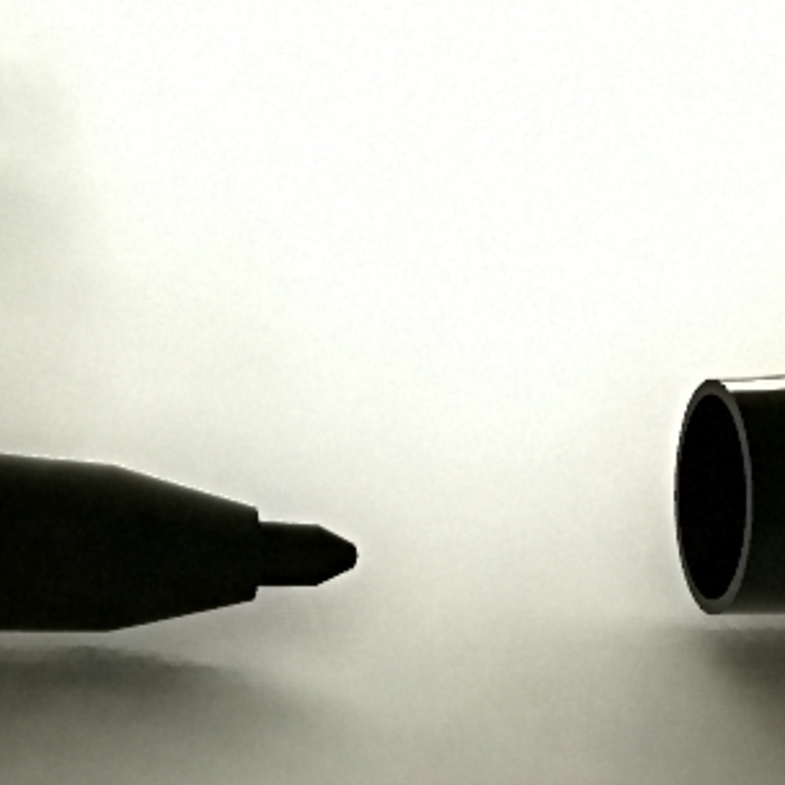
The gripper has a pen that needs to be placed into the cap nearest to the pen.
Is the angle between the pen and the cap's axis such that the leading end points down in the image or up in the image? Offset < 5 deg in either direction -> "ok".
ok

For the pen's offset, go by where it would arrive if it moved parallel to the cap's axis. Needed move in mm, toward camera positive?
1.9 mm

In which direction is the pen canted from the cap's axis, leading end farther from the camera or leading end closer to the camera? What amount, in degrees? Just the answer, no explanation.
farther, 11.1 deg

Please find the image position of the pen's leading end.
(358, 555)

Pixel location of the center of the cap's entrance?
(710, 497)

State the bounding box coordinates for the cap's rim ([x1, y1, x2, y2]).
[679, 393, 746, 600]

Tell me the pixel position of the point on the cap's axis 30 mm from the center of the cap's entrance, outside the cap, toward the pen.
(245, 496)

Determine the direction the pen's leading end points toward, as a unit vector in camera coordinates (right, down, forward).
[0.94, 0.07, 0.34]

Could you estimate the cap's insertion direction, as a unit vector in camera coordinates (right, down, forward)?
[0.99, 0.02, 0.16]

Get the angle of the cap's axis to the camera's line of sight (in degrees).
71.0 deg

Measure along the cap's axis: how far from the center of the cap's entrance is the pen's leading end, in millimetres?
22.9 mm

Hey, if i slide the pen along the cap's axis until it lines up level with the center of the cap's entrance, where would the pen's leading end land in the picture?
(701, 551)
